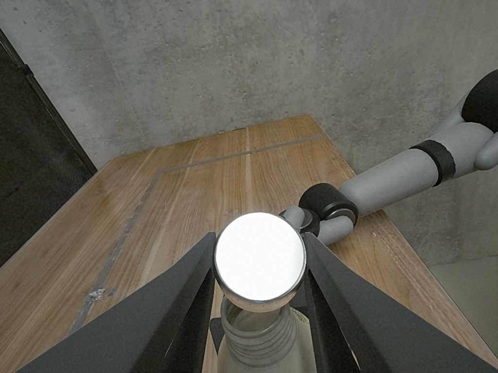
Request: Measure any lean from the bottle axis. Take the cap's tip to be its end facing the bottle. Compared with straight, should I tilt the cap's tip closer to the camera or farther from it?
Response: Closer to the camera.
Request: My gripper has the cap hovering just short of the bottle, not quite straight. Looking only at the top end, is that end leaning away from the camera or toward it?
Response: Toward the camera.
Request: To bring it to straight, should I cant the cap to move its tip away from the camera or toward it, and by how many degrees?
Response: Tip toward the camera, 29°
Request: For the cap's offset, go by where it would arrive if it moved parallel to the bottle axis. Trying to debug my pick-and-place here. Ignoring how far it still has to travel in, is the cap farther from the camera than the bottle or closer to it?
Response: Closer
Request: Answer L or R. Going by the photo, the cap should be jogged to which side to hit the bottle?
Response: L
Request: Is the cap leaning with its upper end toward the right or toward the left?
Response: Its upper end is leaning toward the right.
